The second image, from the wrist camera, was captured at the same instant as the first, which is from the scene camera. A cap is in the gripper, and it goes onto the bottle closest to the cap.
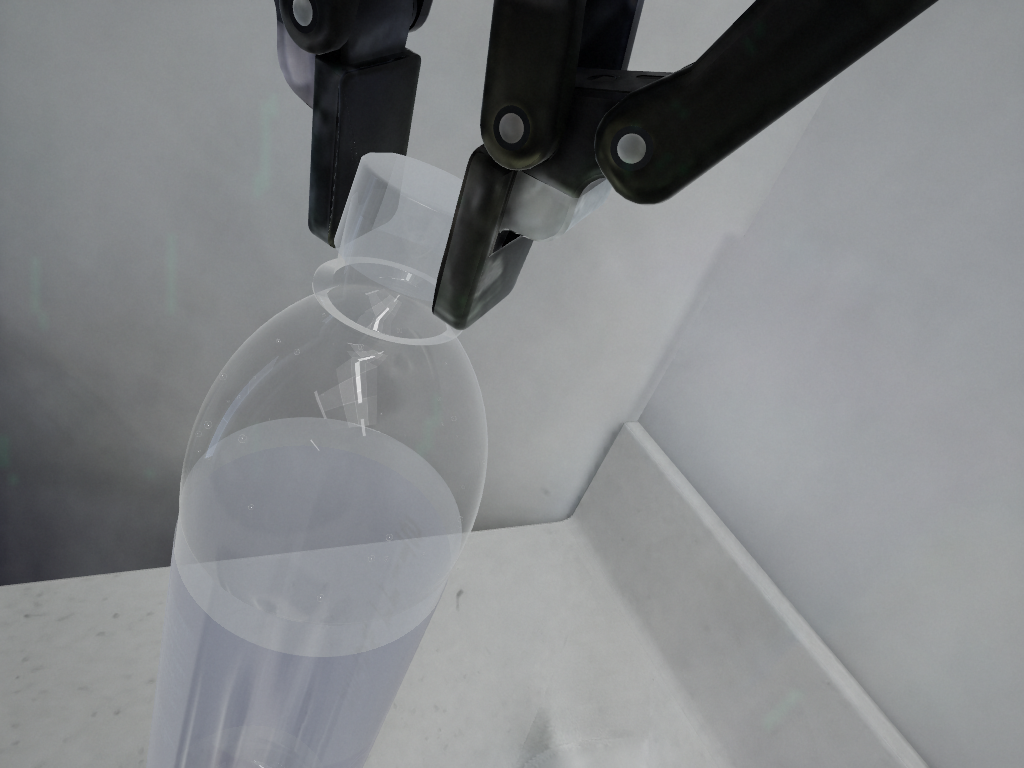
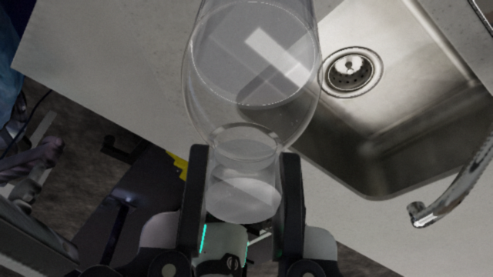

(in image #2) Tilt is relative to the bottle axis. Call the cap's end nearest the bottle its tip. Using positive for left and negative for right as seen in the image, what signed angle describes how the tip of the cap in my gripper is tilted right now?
3°
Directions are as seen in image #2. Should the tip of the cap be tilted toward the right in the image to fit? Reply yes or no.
yes
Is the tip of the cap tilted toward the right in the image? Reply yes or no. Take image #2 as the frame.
no
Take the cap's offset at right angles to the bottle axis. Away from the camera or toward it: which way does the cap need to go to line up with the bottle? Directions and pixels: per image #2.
away
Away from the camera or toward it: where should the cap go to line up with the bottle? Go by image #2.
Away from it
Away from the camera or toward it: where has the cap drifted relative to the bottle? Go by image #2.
Toward it
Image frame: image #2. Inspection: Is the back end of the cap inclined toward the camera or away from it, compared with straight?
The back end is inclined 5° toward the camera.
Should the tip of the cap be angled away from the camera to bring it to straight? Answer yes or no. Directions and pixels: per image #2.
no
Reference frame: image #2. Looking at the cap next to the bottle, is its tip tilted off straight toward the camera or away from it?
Its tip is tilted off away from the camera.
